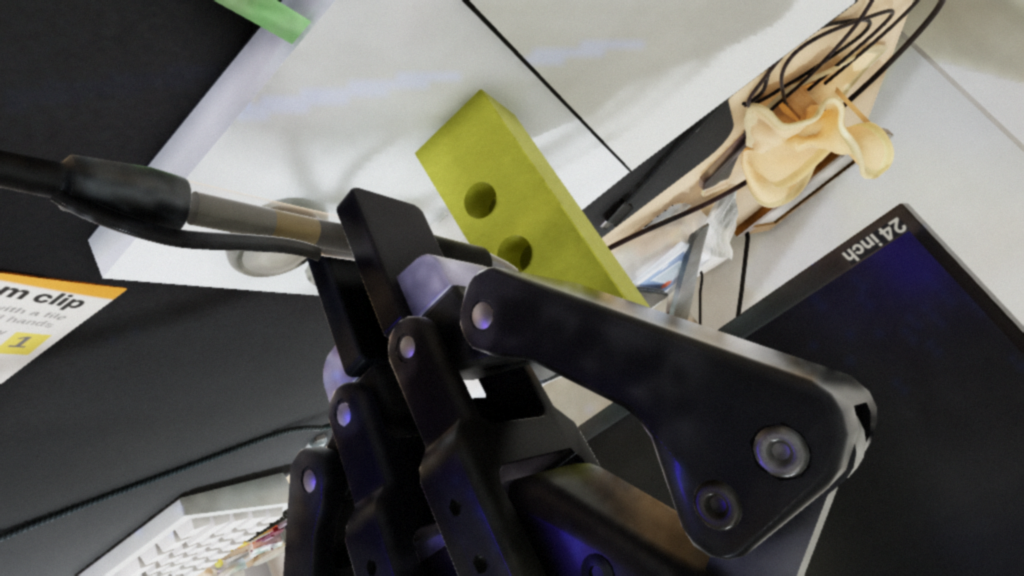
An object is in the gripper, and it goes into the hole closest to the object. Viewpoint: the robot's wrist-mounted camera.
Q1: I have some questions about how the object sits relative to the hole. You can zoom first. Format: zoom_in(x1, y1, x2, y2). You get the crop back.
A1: zoom_in(440, 200, 580, 340)
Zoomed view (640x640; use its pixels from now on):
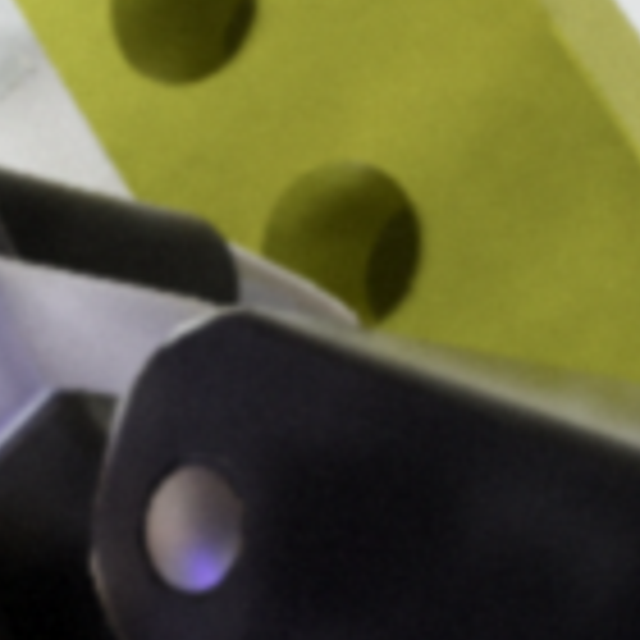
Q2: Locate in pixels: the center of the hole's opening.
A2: [340, 249]
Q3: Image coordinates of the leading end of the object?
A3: [341, 335]
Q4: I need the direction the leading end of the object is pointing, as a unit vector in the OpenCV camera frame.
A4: [0.62, 0.11, 0.77]
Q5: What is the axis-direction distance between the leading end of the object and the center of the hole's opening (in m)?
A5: 0.002
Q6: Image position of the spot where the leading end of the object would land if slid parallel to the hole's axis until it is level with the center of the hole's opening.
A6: [353, 337]
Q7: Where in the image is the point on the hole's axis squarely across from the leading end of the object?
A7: [327, 245]
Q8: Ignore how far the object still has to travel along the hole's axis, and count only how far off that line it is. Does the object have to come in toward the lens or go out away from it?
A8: out
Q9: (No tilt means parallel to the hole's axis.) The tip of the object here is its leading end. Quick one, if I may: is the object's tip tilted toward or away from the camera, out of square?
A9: Toward
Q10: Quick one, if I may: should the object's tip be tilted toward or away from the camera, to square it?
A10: Away
